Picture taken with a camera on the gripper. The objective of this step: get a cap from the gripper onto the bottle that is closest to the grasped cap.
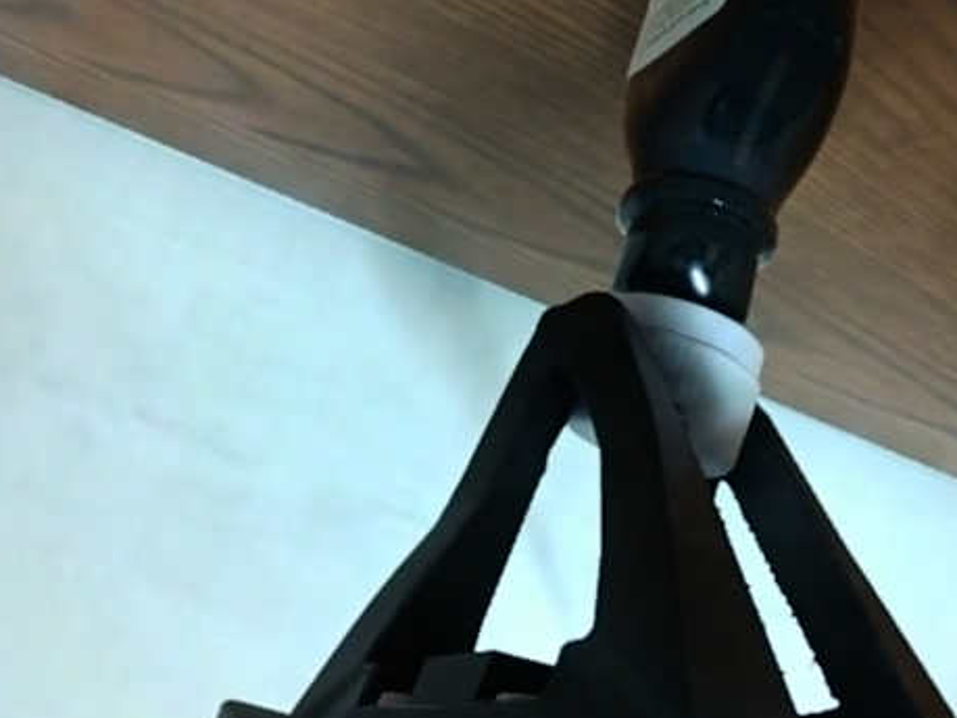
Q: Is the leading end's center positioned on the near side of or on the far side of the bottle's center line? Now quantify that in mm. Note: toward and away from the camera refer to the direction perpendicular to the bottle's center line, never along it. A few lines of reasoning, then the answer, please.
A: Leading end at (681, 332), bottle at (677, 312)
Gap along the axis ≈ 3.5 mm
Pushed straight on, it lands at (686, 313)
Its miss has a component of 0.6 px to the near side
Scale that way ≈ 2.05 px/mm
Offset = 0.6 / 2.05 = 0.3 mm
So: Near side, 0.3 mm

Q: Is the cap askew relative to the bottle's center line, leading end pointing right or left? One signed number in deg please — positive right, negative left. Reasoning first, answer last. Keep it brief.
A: Leading end at (681, 332)
10 mm back along its center line: (665, 386)
If it were straight, that would be at (668, 387)
The difference has a component of 3.7 px left
At about 6.01 px/mm, that's 3.7 / 6.01 = 0.6 mm
Its tail end leans asin(0.6 / 10) = 3° that way, so its leading end points right
So: +3

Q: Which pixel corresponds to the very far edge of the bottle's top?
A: (672, 334)

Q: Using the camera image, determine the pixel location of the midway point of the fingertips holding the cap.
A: (659, 353)

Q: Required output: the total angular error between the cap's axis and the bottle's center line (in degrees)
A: 4 degrees
